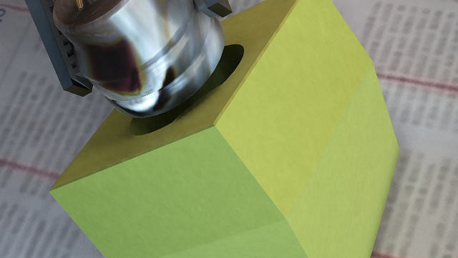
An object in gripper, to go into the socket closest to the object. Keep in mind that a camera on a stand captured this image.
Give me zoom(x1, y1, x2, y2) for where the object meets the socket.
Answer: zoom(80, 0, 300, 220)
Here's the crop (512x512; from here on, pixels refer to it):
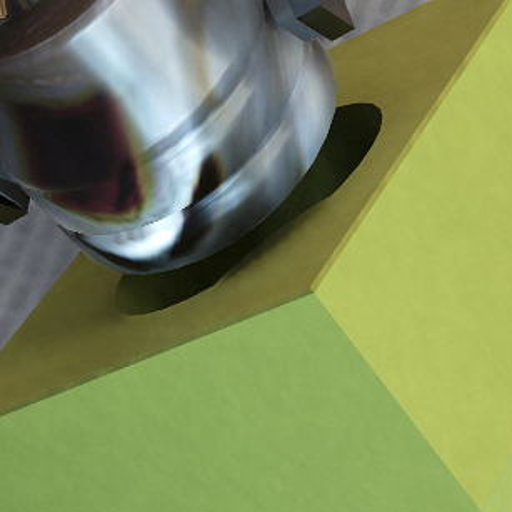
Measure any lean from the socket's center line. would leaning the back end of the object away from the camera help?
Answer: yes
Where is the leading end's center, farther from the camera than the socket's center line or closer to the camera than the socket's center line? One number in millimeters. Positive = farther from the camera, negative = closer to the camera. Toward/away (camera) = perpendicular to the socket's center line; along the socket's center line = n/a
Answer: 1
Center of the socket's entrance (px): (246, 206)
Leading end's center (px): (206, 152)
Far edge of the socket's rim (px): (221, 173)
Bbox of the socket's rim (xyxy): [114, 103, 381, 315]
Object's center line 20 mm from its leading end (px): (122, 56)
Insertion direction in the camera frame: [0.57, 0.75, 0.32]
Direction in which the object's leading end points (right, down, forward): [0.51, 0.59, 0.62]
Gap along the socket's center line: 9 mm
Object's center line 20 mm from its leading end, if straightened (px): (117, 36)
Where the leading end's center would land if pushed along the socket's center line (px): (246, 204)
